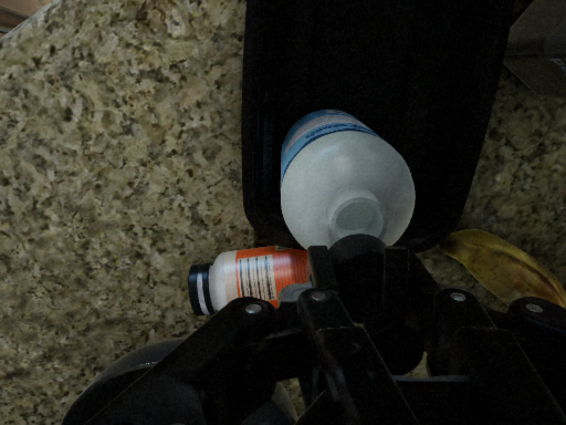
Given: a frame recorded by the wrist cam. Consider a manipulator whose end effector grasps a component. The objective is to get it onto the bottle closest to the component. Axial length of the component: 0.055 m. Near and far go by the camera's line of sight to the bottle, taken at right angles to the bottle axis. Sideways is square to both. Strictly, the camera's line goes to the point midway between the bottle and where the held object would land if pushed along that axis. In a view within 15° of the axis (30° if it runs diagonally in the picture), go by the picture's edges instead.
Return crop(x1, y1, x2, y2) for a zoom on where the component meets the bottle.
crop(220, 140, 470, 390)
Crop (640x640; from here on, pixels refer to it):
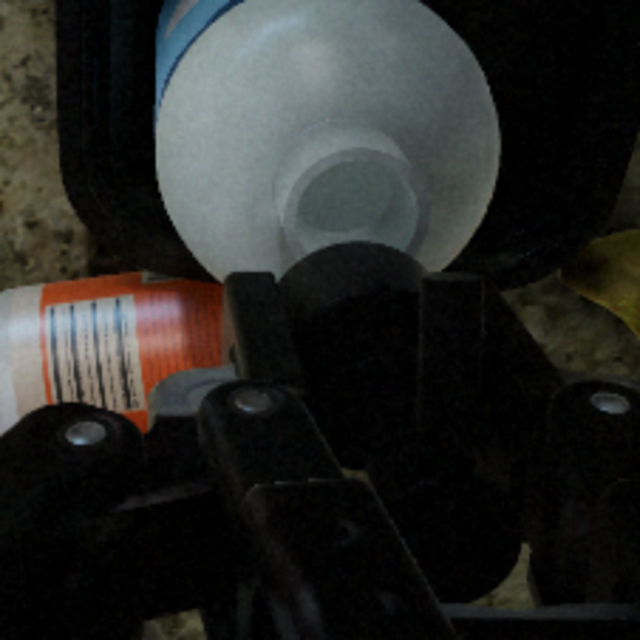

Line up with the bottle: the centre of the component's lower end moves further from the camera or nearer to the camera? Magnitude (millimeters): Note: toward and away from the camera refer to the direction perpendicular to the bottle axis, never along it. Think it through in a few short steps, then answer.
Leading end at (353, 325), bottle at (356, 218)
Gap along the axis ≈ 19.1 mm
Pushed straight on, it lands at (334, 275)
Its miss has a component of 44.4 px further from the camera
Scale that way ≈ 5.59 px/mm
Offset = 44.4 / 5.59 = 7.9 mm
So: 7.9 mm nearer

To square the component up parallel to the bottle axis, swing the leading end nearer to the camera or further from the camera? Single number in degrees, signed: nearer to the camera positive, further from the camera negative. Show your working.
If it were straight, the component would be seen about 27° from end-on
It's seen about 27° from end-on
Its tail end leans 27 - 27 = 0°
So: 0
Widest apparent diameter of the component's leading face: 185 px
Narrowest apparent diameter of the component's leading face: 166 px
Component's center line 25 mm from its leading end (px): (388, 407)
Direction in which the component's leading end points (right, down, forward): [-0.02, -0.30, 0.95]
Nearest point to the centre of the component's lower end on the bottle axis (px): (378, 262)
